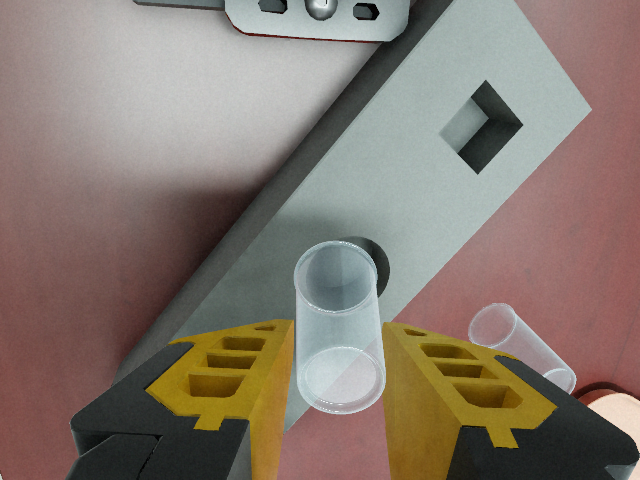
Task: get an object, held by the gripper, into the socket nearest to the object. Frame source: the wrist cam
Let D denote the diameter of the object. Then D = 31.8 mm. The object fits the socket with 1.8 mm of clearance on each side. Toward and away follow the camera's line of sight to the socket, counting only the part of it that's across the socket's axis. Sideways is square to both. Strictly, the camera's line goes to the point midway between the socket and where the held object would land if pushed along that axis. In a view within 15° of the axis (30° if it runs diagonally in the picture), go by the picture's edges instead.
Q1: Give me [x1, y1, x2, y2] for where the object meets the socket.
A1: [190, 140, 480, 430]
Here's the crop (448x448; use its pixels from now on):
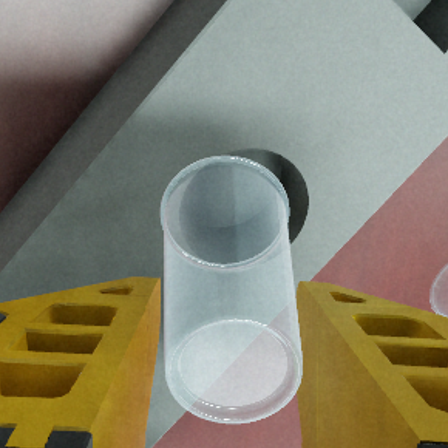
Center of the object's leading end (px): (224, 213)
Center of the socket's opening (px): (245, 210)
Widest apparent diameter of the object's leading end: 129 px
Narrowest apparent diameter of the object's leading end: 112 px
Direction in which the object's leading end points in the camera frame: [0.01, -0.41, 0.91]
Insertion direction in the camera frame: [-0.20, -0.37, 0.91]
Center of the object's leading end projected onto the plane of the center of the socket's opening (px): (216, 197)
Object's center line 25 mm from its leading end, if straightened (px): (251, 266)
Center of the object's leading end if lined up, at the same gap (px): (254, 226)
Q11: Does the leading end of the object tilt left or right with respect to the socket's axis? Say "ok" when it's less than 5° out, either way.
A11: Right
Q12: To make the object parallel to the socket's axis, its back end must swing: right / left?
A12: Right
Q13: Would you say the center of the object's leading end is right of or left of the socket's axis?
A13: Left
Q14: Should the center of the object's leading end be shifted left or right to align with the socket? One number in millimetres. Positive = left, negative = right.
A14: -4.9
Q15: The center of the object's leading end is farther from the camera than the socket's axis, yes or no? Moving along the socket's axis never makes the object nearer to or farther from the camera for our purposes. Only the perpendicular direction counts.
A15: No
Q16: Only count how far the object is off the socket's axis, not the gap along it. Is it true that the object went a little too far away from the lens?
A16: No
